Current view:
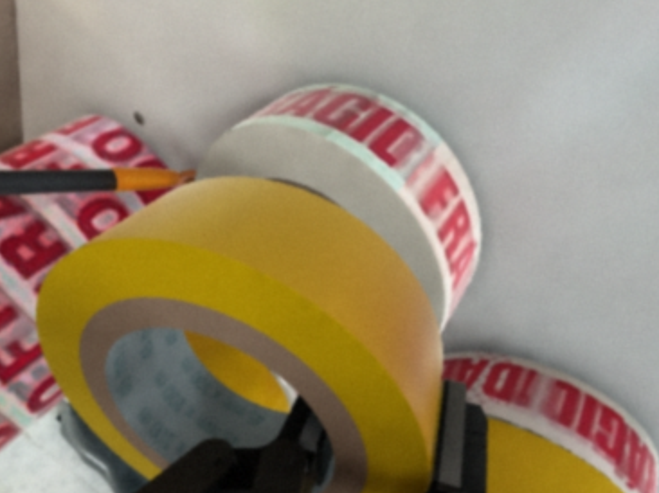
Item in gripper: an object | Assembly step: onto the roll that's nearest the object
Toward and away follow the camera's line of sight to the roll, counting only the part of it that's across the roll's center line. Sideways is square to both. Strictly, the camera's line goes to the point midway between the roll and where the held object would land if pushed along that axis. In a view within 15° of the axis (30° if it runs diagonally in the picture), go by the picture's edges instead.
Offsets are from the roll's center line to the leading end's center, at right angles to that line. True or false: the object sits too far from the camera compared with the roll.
False
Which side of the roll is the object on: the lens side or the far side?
the lens side
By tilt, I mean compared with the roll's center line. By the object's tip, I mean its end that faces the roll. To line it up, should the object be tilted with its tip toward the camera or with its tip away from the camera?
Tilt it 16.9° with its tip toward the camera.
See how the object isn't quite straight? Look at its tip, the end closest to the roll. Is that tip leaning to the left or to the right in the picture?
Left
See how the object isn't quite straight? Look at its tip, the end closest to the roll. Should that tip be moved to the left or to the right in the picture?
Right
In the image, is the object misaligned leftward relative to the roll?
No
